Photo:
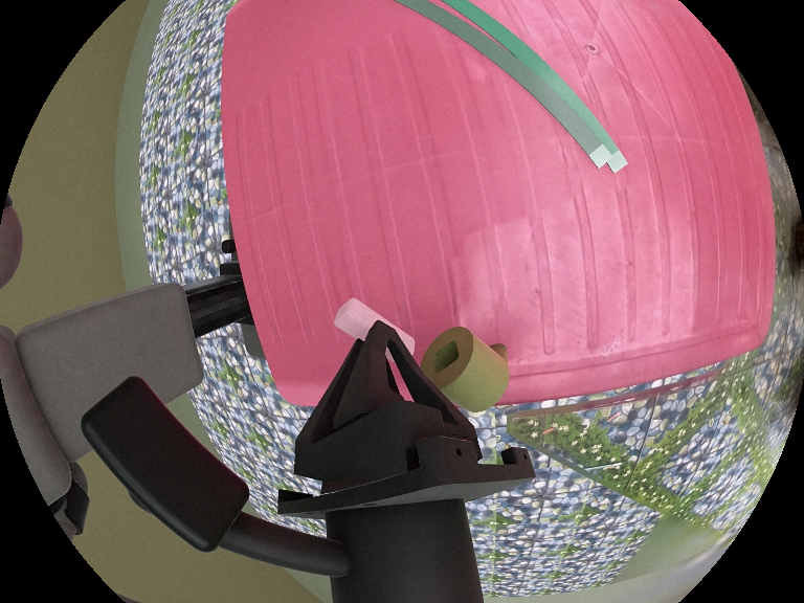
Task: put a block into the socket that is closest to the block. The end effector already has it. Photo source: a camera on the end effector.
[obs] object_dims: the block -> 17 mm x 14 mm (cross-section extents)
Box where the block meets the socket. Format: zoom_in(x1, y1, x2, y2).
zoom_in(310, 260, 510, 460)
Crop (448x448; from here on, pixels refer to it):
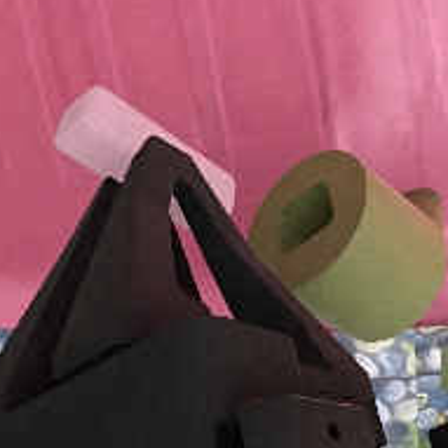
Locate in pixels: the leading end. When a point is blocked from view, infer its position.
[217, 208]
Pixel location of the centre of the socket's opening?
[303, 217]
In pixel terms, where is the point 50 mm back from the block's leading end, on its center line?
[72, 112]
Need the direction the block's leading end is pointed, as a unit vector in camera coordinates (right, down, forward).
[0.73, 0.55, 0.41]
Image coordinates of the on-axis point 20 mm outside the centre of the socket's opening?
[257, 185]
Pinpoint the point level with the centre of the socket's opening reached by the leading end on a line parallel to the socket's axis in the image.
[281, 249]
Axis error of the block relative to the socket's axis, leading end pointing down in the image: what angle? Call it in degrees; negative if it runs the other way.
-1
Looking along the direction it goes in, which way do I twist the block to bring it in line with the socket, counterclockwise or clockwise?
Twist it 12° counterclockwise.
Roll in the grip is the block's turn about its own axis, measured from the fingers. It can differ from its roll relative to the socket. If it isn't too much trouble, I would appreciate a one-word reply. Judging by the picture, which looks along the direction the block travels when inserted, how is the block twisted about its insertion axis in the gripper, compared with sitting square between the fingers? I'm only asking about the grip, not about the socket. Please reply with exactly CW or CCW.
CW
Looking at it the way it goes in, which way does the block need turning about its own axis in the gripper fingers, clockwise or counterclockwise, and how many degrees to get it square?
9° counterclockwise
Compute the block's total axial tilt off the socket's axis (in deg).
1°
